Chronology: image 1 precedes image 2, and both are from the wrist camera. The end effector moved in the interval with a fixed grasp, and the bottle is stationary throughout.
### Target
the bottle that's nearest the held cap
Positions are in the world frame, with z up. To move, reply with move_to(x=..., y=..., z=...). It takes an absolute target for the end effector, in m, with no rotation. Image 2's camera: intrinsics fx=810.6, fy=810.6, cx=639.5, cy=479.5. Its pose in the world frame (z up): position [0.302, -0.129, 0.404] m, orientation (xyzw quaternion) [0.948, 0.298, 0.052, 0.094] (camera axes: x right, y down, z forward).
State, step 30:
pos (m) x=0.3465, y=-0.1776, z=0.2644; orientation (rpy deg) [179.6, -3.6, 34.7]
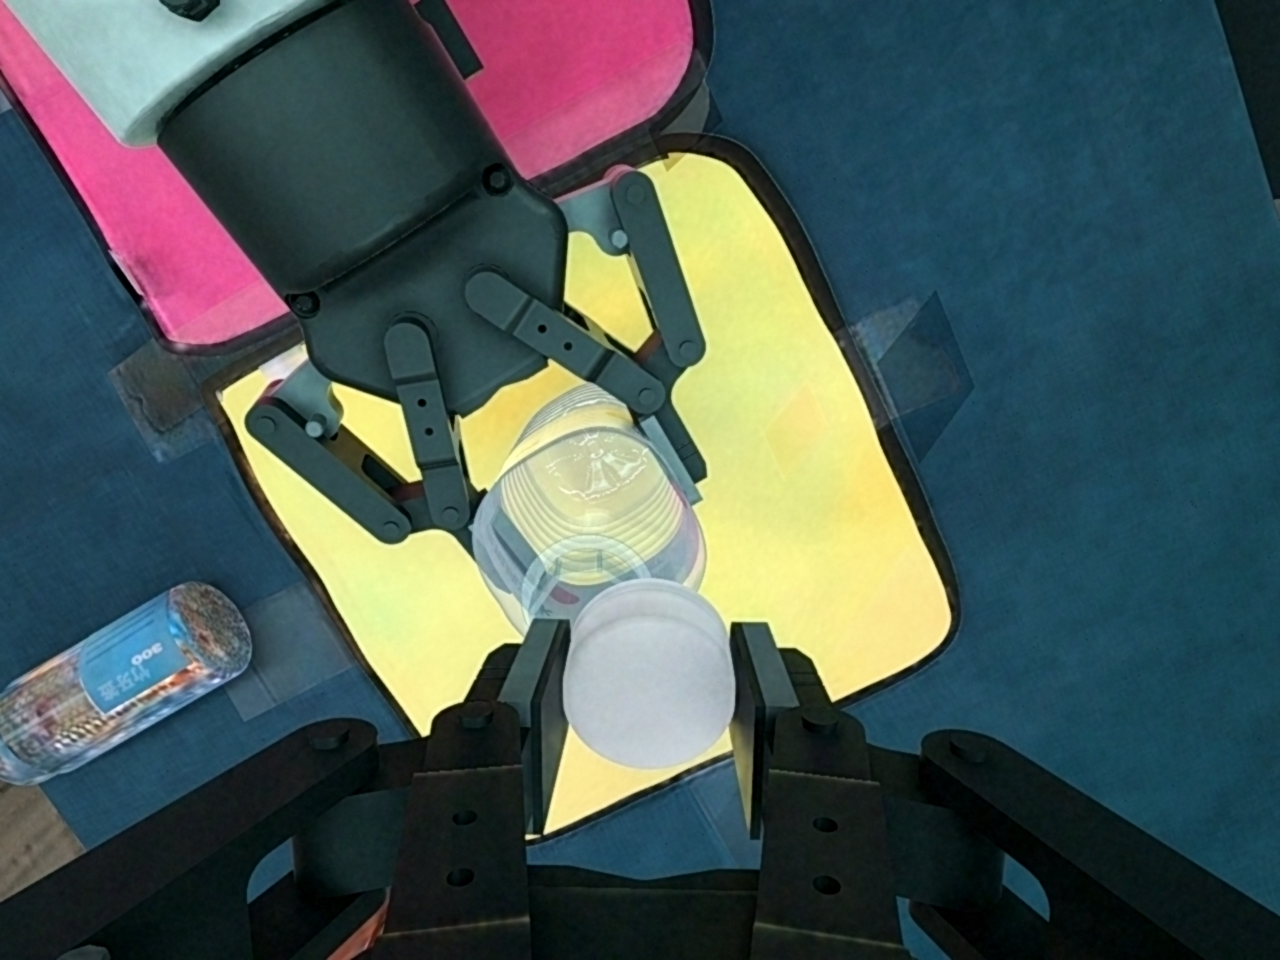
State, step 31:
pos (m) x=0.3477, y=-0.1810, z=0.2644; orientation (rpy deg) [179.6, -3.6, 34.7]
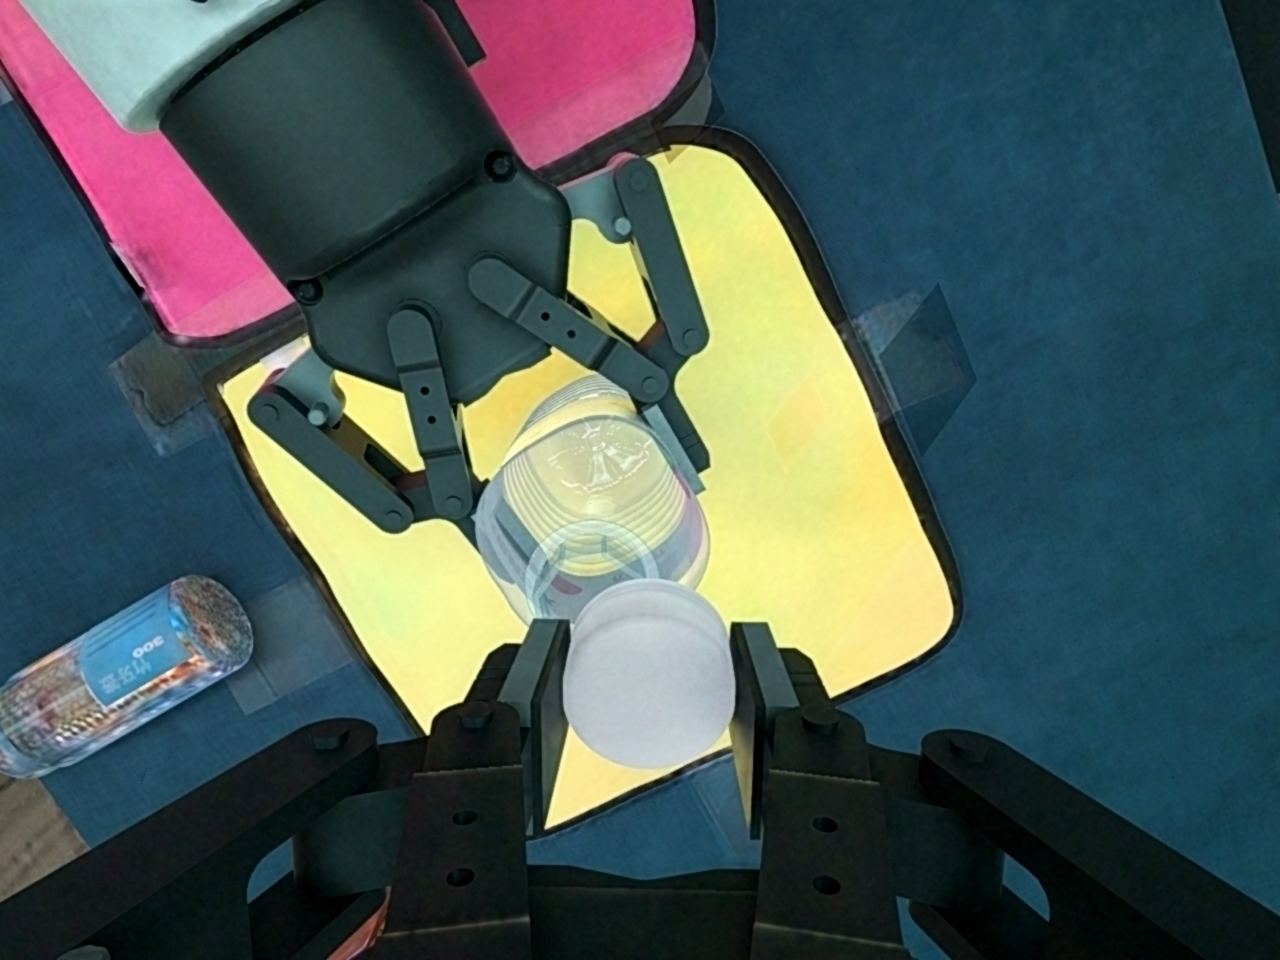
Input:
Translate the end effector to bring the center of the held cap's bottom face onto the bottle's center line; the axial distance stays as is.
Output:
move_to(x=0.3367, y=-0.1855, z=0.2644)

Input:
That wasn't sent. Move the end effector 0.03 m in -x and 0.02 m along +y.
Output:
move_to(x=0.3177, y=-0.1610, z=0.2644)
